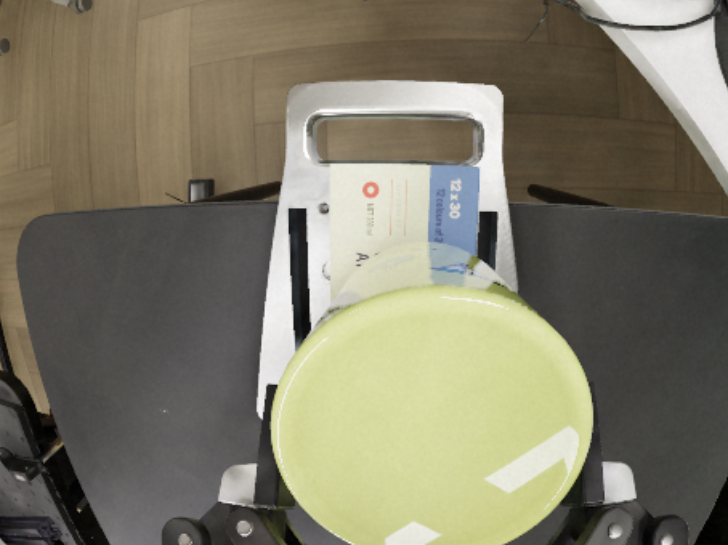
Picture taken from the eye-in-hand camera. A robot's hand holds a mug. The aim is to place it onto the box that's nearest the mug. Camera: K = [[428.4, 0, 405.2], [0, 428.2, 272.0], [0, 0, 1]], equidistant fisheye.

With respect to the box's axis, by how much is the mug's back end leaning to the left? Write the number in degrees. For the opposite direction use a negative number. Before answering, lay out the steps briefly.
Leading end at (424, 336)
50 mm back along its center line: (428, 380)
If it were straight, that would be at (428, 389)
The difference has a component of 0.2 px to the right
At about 2.89 px/mm, that's 0.2 / 2.89 = 0.1 mm
Its back end leans asin(0.1 / 50) = 0° that way
Final answer: 0
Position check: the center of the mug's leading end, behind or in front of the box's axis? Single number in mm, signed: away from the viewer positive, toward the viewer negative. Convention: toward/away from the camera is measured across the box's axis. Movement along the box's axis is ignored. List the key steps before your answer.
Leading end at (424, 336), box at (400, 365)
Gap along the axis ≈ 21.9 mm
Pushed straight on, it lands at (422, 319)
Its miss has a component of 45.3 px toward the viewer
Scale that way ≈ 1.78 px/mm
Offset = 45.3 / 1.78 = 25.4 mm
Final answer: -25.4
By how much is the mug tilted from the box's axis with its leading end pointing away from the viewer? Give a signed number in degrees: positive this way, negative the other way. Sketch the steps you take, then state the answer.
Leading end at (424, 336)
50 mm back along its center line: (428, 380)
If it were straight, that would be at (428, 389)
The difference has a component of 8.8 px toward the viewer
At about 2.51 px/mm, that's 8.8 / 2.51 = 3.5 mm
Its back end leans asin(3.5 / 50) = 4° that way, so its leading end points away from the viewer
Final answer: 4
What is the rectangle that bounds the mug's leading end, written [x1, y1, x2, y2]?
[331, 241, 516, 418]
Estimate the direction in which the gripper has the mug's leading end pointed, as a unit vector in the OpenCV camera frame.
[0.01, -0.17, 0.99]
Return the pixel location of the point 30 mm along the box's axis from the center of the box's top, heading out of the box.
(398, 393)
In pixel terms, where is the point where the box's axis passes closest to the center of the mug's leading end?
(398, 384)
